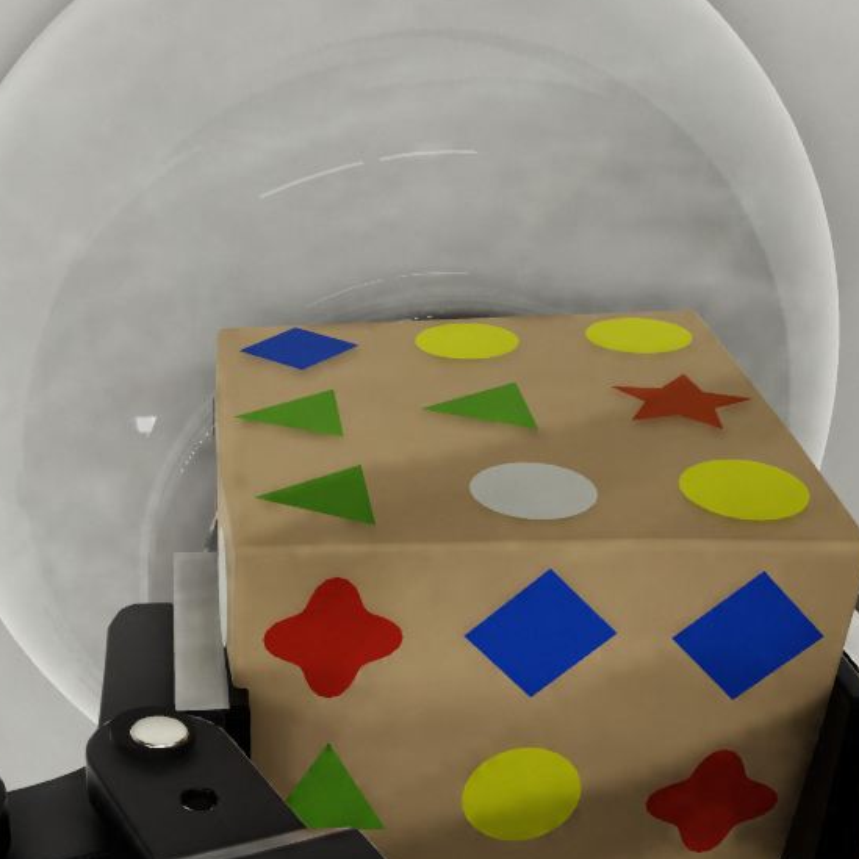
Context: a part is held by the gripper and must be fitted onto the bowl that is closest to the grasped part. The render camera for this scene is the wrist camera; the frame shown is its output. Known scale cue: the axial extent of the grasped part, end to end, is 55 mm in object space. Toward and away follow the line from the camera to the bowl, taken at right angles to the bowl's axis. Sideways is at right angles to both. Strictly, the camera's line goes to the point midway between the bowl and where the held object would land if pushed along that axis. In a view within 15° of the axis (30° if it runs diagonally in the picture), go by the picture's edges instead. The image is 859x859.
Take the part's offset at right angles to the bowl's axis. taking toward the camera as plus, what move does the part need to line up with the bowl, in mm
-12 mm

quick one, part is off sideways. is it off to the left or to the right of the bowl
to the right
